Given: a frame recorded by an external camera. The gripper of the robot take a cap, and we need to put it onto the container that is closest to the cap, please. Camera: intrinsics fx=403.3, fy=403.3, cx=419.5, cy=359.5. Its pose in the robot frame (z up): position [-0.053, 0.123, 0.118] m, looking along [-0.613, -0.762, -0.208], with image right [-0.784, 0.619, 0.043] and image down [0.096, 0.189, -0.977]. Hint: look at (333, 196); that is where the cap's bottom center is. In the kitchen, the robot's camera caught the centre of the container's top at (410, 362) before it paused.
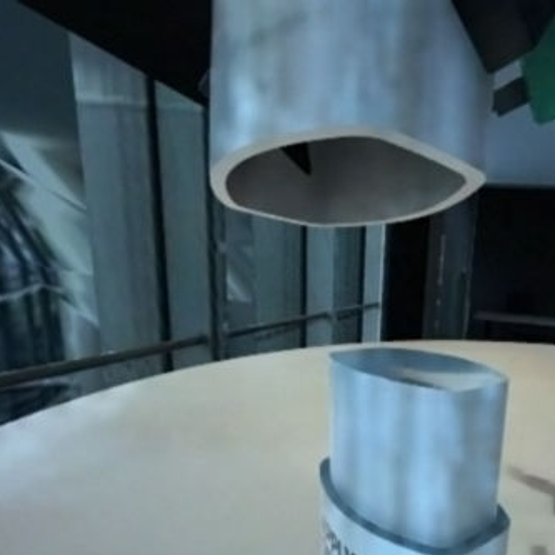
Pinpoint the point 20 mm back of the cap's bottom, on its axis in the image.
(339, 49)
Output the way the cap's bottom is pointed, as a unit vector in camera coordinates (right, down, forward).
[-0.06, 0.99, 0.08]
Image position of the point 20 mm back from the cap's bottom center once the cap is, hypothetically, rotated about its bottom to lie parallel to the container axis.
(333, 37)
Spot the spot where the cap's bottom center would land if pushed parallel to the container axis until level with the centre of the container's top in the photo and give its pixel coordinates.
(333, 381)
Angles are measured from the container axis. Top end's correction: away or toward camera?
toward
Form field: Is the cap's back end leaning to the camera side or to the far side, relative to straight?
The back end leans 7° to the far side.
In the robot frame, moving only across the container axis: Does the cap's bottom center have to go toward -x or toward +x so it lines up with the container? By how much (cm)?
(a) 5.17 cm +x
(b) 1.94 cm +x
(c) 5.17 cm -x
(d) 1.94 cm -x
d
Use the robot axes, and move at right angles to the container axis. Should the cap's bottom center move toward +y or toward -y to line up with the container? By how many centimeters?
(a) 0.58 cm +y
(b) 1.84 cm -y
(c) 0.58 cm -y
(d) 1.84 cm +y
c
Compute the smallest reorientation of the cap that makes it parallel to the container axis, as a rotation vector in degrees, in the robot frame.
[-5, 5, 0]
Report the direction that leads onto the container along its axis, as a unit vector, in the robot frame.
[0.00, 0.00, -1.00]
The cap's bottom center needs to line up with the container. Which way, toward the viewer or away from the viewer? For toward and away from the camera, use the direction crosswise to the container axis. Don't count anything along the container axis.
away
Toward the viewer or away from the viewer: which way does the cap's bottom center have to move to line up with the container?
away
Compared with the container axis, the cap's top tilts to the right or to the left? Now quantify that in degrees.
right, 2°
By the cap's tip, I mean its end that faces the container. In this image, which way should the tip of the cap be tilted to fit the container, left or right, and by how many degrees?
Right, 2 degrees
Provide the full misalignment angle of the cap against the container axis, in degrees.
8°
